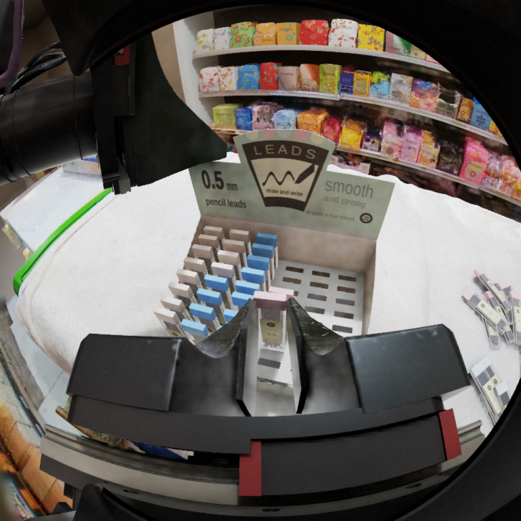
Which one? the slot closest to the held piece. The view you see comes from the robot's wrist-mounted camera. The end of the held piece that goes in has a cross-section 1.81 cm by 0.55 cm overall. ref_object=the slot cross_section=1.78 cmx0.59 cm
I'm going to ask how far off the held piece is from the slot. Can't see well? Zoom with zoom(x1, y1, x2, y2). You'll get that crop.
zoom(230, 280, 330, 380)
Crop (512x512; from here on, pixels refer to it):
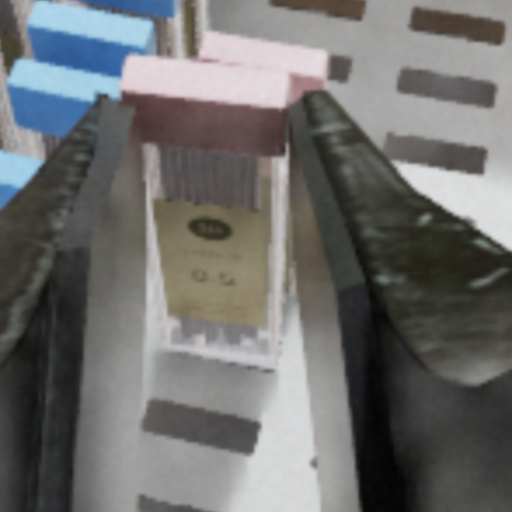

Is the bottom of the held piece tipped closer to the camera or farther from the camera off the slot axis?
farther

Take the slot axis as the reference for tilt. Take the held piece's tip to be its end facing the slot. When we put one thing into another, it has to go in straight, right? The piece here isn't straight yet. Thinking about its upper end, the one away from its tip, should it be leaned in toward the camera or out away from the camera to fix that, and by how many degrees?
Out away from the camera, 2 degrees.

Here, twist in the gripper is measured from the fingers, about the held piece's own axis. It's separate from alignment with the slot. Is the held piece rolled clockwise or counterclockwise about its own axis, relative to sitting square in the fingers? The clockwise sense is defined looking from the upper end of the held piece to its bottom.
clockwise
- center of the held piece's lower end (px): x=221, y=343
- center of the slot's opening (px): x=224, y=345
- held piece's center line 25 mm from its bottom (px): x=217, y=274
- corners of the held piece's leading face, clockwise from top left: x=166, y=319, x=281, y=334, x=276, y=366, x=160, y=351
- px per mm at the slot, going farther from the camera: 5.8
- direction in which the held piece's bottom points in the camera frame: [0.06, 0.66, 0.75]
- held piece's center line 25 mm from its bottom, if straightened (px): x=217, y=269
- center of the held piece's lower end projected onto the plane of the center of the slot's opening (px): x=221, y=346
